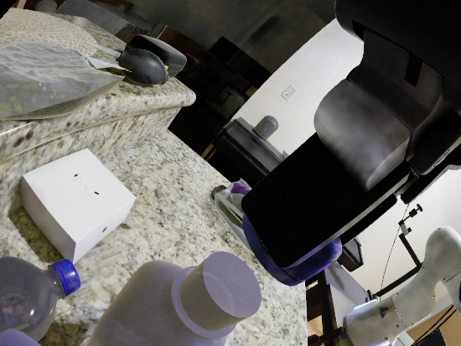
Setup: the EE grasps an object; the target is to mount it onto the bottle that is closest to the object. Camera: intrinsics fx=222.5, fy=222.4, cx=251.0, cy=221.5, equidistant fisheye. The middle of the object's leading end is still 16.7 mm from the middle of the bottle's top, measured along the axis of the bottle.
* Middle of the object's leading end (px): (274, 246)
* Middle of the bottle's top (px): (234, 282)
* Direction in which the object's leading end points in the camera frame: [-0.72, 0.57, 0.40]
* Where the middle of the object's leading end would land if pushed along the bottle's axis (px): (242, 269)
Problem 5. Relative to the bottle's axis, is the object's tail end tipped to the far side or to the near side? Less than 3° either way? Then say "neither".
Far side
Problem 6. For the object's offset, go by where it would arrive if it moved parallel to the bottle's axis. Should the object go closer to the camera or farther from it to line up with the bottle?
Closer
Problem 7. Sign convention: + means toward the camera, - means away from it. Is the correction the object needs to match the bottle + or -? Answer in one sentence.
The correction is +.
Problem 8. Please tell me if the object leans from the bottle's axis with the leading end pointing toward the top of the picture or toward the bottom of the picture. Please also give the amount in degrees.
2.4° up
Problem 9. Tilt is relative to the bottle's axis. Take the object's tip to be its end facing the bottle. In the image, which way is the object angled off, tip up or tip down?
Tip up
